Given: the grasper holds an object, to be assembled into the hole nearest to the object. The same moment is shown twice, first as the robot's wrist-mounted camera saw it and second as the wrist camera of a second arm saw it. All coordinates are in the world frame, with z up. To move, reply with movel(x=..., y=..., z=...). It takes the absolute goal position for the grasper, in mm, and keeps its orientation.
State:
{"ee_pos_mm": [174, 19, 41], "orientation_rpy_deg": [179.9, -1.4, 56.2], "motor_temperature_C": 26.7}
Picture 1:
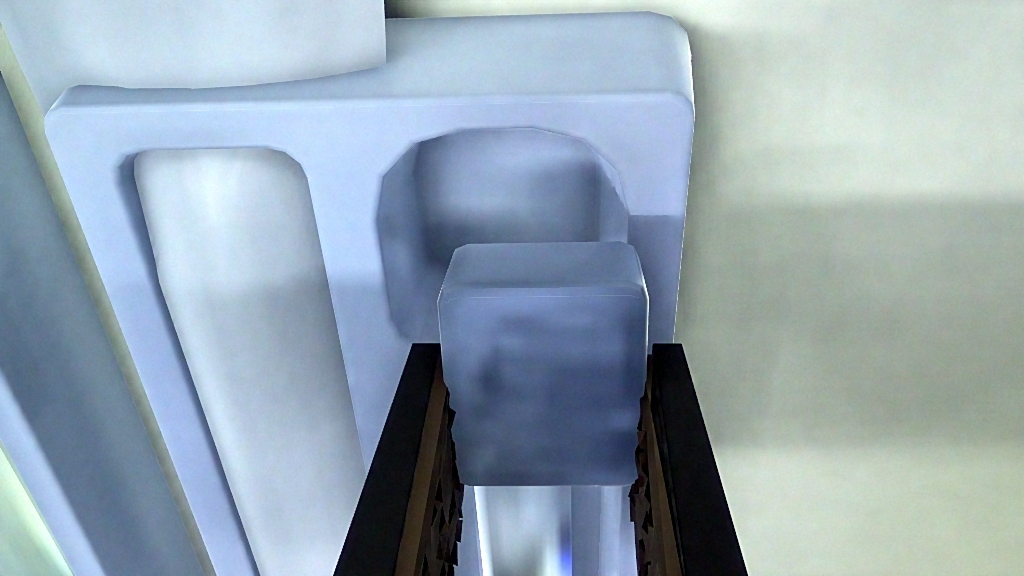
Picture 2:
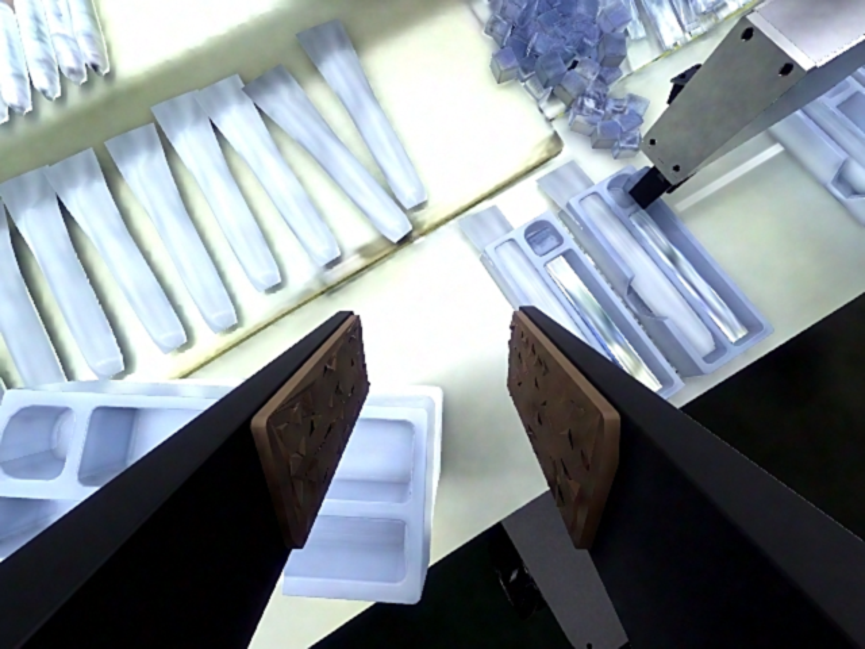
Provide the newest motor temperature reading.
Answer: 26.7 C
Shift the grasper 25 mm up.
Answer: movel(x=174, y=19, z=66)
